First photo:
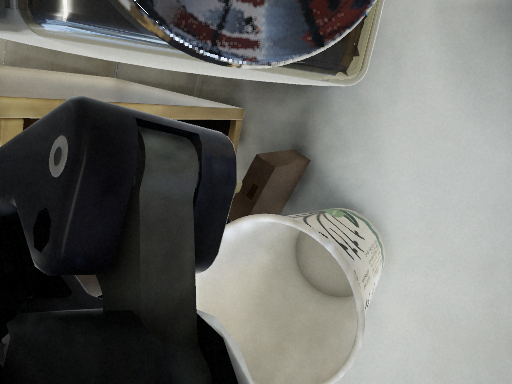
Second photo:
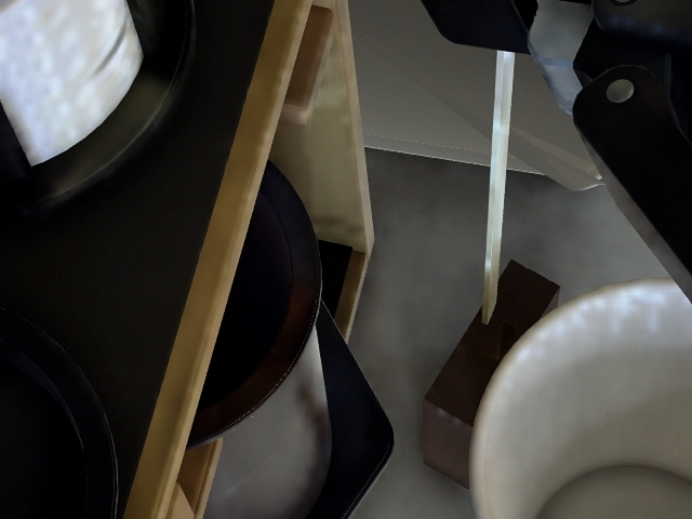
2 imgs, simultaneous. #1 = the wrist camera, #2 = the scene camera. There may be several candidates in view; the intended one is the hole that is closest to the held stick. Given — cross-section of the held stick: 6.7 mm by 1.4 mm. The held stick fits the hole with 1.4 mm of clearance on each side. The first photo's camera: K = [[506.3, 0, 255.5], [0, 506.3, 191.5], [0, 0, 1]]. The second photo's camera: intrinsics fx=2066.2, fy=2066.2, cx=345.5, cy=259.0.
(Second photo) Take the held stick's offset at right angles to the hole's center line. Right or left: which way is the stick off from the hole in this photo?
It's off to the left.
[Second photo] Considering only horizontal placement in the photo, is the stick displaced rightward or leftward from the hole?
It's displaced leftward.
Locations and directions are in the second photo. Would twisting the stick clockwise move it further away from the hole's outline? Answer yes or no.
No
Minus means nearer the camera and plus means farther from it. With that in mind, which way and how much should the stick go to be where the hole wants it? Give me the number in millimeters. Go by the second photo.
-4 mm
